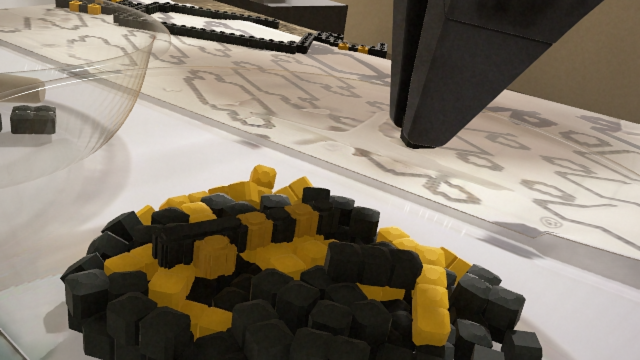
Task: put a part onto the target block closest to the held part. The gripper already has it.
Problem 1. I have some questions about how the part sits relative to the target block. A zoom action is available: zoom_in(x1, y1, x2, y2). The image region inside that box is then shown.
zoom_in(290, 120, 470, 300)
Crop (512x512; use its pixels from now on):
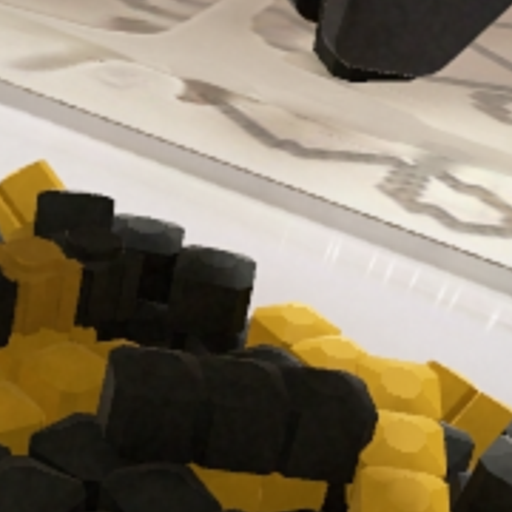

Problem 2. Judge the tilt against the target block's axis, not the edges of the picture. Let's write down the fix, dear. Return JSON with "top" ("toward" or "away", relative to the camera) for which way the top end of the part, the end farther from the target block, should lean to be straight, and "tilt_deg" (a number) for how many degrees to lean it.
{"top": "away", "tilt_deg": 4}

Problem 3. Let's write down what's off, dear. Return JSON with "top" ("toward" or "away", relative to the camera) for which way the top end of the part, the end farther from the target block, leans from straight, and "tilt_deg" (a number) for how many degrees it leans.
{"top": "toward", "tilt_deg": 4}

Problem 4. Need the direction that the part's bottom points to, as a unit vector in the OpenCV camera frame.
[-0.08, 0.88, 0.46]

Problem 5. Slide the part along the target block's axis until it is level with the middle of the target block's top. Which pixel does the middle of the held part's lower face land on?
[308, 326]

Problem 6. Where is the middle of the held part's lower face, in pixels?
[365, 62]

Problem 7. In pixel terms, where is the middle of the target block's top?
[338, 347]

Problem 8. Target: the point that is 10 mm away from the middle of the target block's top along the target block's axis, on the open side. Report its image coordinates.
[358, 257]

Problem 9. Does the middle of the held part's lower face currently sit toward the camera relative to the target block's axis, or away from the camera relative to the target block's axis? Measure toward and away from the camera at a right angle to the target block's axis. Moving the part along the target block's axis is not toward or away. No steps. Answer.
away

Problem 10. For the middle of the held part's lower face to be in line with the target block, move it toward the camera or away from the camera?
toward

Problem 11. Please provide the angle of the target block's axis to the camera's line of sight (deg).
62°
